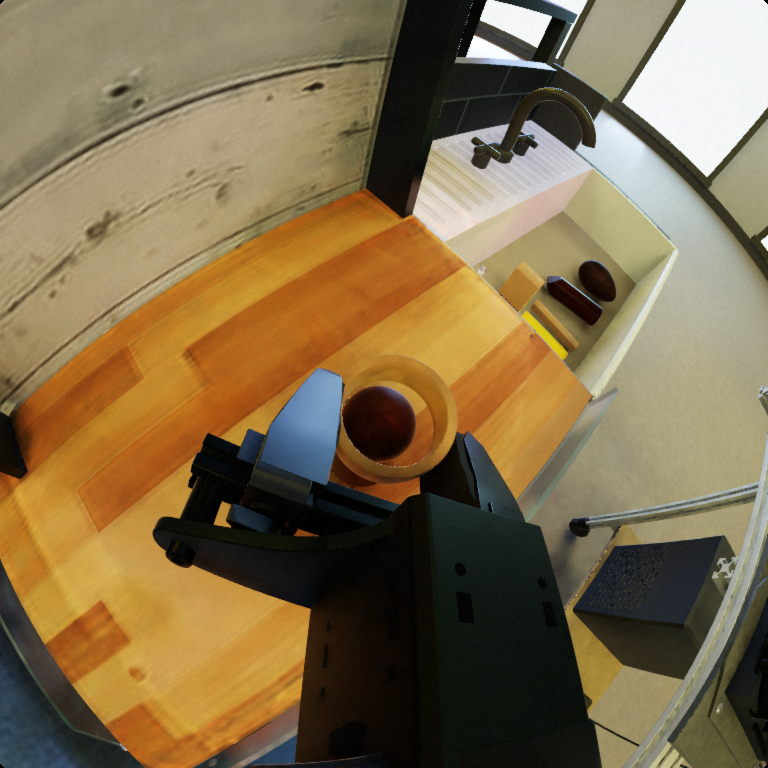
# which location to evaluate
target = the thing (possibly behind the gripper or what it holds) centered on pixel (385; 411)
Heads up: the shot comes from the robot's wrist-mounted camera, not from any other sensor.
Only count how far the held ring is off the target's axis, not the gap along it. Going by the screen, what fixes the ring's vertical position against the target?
Bring it higher

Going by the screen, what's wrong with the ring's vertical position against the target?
It's low

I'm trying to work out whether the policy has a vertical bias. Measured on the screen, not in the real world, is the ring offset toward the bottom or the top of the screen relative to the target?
Bottom
